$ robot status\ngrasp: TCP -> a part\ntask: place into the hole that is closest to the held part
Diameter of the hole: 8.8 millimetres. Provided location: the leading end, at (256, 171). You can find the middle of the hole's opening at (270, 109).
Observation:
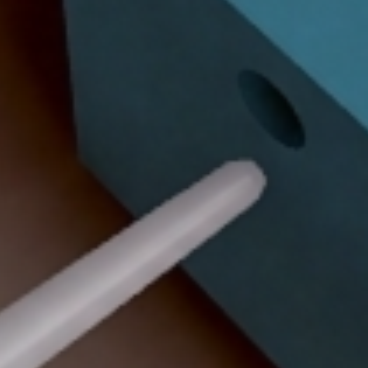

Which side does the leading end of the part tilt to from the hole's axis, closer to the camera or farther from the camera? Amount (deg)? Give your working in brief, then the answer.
If it were straight, the part would be seen about 71° from end-on
It's seen about 77° from end-on
Its rear end leans 77 - 71 = 6° farther from the camera, so its leading end points closer to the camera
Final answer: Closer, 6°

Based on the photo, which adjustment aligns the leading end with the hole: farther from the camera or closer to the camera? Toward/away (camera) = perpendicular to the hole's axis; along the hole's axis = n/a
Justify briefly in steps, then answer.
Leading end at (256, 171), hole at (270, 109)
Gap along the axis ≈ 2.5 mm
Pushed straight in, it lands at (278, 155)
Its miss has a component of 22.9 px farther from the camera
Scale that way ≈ 4.02 px/mm
Offset = 22.9 / 4.02 = 5.7 mm
Final answer: Closer

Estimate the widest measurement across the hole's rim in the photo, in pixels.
98 px

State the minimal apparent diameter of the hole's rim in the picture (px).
37 px

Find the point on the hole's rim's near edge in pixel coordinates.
(286, 97)

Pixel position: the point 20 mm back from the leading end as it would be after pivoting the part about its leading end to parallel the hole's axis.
(85, 297)

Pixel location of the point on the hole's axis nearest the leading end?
(248, 125)
